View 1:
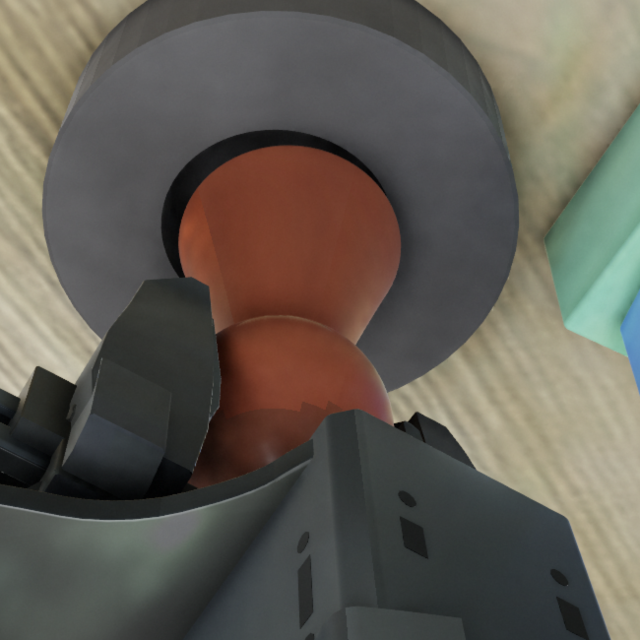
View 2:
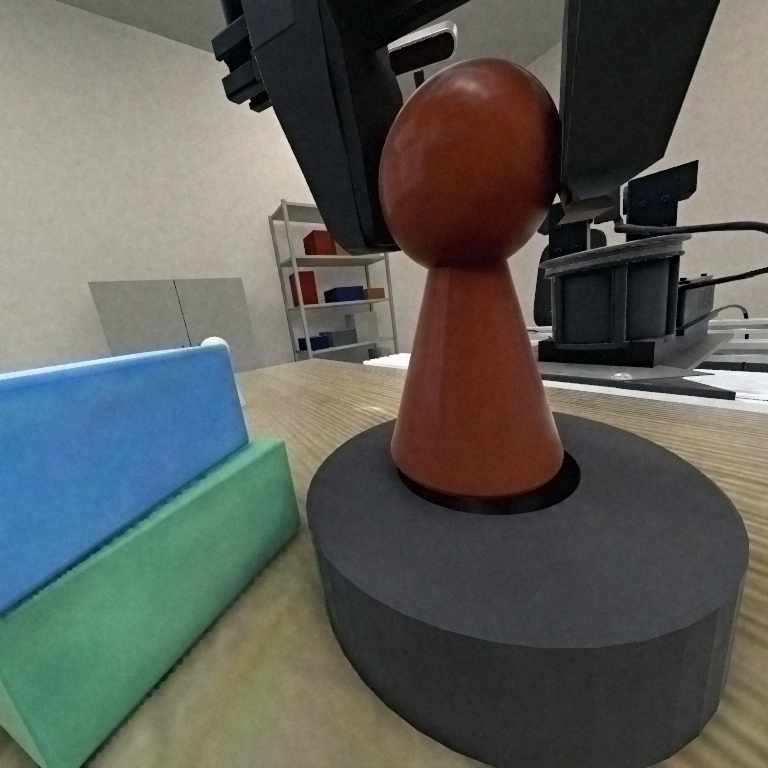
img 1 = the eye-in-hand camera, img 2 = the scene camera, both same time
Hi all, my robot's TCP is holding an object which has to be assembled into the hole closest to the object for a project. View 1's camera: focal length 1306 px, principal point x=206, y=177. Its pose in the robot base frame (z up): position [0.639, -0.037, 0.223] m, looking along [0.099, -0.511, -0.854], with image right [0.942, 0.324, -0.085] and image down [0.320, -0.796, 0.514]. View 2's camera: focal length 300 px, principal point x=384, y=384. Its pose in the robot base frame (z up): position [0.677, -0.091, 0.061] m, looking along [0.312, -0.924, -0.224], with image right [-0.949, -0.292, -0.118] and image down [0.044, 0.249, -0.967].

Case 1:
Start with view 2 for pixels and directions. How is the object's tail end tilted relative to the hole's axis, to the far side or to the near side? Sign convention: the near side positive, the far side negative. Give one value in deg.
6
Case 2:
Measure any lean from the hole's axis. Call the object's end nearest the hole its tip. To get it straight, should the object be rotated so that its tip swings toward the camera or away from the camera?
Toward the camera
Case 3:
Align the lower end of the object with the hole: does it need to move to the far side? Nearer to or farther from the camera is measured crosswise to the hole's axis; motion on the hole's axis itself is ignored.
yes
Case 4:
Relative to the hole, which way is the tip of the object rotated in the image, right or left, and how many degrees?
Left, 2 degrees
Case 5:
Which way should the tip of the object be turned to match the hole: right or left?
Right
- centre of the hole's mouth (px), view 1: x=276, y=231
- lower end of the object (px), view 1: x=289, y=243
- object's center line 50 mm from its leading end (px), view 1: x=280, y=402
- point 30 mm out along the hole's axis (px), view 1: x=269, y=332
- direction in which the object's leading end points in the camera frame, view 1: [0.08, -0.42, 0.90]
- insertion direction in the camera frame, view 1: [0.08, -0.51, 0.85]
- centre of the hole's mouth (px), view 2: x=480, y=459
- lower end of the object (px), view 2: x=470, y=446
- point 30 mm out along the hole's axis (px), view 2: x=474, y=341
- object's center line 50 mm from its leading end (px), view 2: x=465, y=223
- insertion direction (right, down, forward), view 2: [0.12, 0.97, 0.22]
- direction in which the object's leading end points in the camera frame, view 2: [0.12, 0.94, 0.33]
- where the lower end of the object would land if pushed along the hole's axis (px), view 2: x=471, y=461
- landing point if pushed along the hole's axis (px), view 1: x=289, y=230
